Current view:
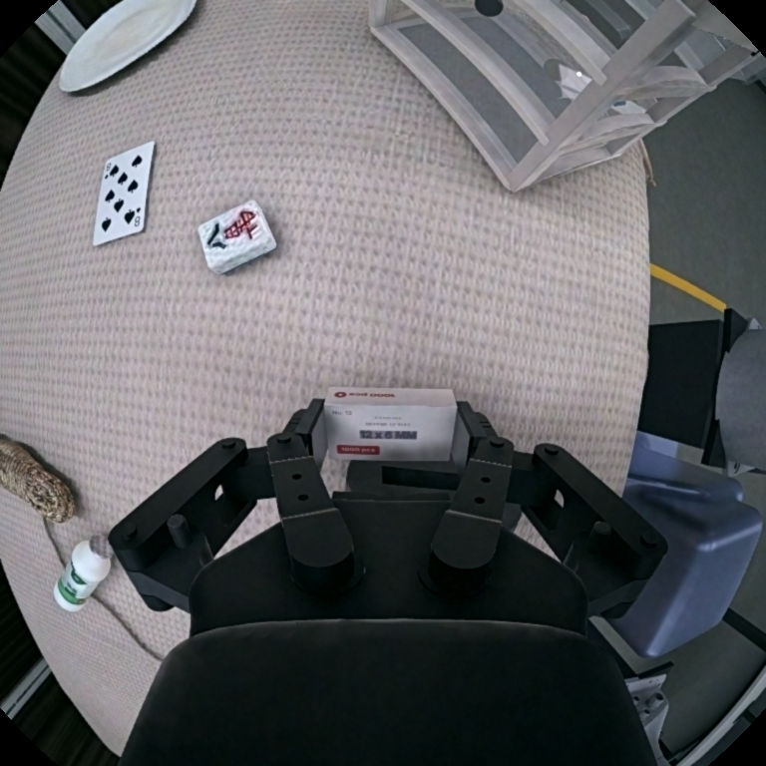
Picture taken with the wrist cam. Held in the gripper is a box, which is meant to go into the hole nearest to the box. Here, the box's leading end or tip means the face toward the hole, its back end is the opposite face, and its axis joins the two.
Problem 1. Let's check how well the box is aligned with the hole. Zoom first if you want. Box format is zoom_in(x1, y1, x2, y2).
zoom_in(220, 230, 550, 560)
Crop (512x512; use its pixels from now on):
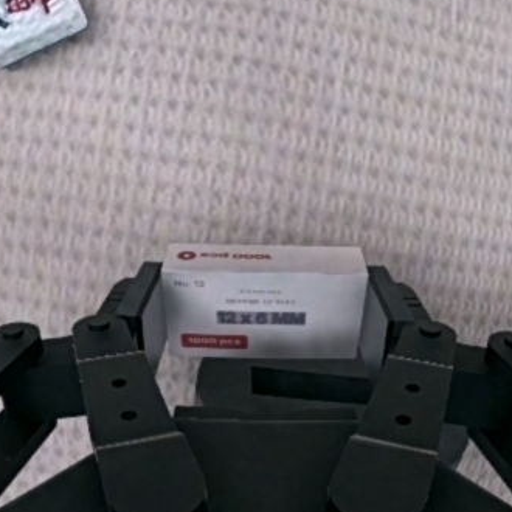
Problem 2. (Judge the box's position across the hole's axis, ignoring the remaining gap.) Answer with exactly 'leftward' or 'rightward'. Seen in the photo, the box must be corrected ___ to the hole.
rightward
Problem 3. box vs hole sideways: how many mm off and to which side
26.3 mm, left
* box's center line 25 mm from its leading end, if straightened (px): (276, 267)
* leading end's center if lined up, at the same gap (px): (348, 353)
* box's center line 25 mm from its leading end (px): (264, 273)
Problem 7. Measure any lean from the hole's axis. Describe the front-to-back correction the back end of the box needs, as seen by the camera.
Leaning away from the camera
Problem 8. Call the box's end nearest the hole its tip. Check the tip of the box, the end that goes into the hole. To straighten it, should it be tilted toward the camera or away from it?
Toward the camera
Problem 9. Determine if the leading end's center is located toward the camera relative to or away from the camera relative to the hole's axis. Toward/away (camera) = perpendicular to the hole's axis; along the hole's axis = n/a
toward
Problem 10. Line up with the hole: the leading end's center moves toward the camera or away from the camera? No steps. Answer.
away
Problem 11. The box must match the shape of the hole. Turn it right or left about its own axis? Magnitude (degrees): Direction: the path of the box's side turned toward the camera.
right, 1°
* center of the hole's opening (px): (338, 388)
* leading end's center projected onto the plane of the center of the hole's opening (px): (255, 379)
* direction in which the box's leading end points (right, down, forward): [-0.01, 0.88, 0.47]
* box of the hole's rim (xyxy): [251, 365, 425, 408]
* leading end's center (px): (262, 342)
